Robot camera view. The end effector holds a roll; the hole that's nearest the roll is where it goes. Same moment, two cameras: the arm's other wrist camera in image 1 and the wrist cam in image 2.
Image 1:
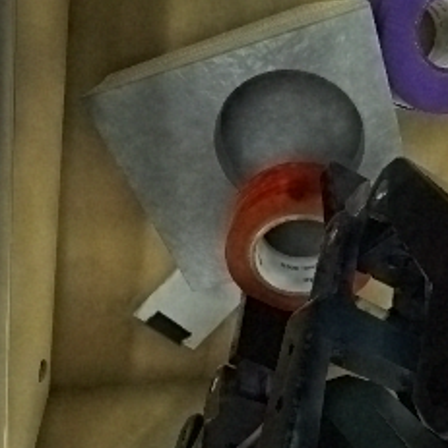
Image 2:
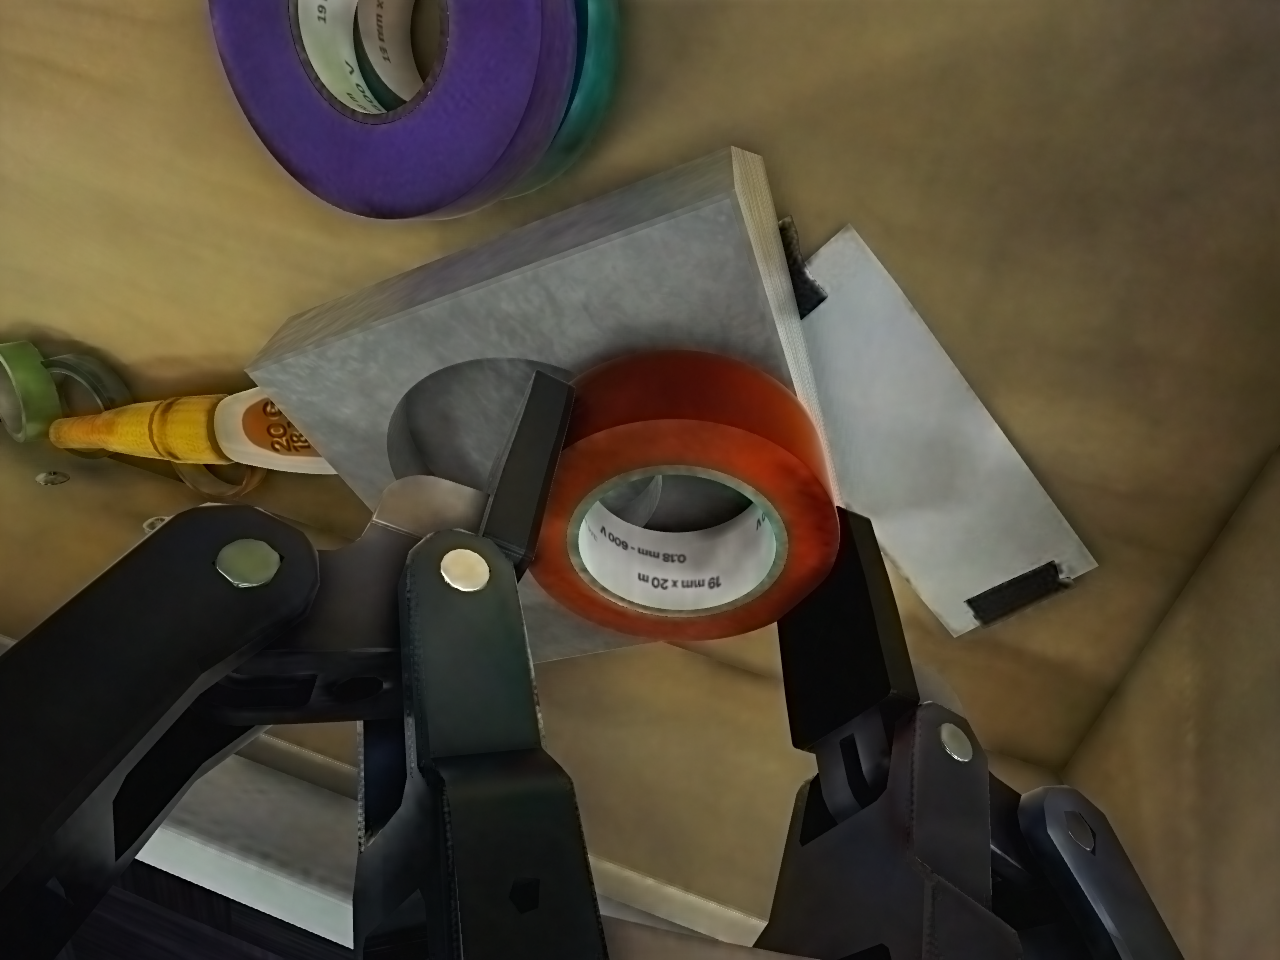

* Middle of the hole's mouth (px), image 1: [288, 145]
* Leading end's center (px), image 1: [301, 223]
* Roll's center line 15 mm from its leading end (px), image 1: [301, 248]
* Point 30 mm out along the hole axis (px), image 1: [284, 188]
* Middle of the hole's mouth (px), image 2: [525, 473]
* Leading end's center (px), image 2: [675, 472]
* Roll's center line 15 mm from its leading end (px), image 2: [674, 532]
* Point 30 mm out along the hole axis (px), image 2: [491, 596]
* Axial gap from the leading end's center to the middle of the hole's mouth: 5 mm
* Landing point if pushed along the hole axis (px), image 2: [676, 453]
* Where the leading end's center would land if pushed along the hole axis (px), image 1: [302, 215]
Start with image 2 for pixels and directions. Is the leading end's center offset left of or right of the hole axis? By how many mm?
Right, 28 mm
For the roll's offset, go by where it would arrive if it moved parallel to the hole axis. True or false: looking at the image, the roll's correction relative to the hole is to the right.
False
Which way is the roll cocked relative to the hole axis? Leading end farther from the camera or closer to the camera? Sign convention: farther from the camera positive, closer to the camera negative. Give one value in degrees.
0
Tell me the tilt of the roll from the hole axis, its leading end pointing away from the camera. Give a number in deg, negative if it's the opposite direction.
0
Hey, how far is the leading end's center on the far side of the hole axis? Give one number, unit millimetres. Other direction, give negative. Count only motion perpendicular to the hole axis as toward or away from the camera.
-11
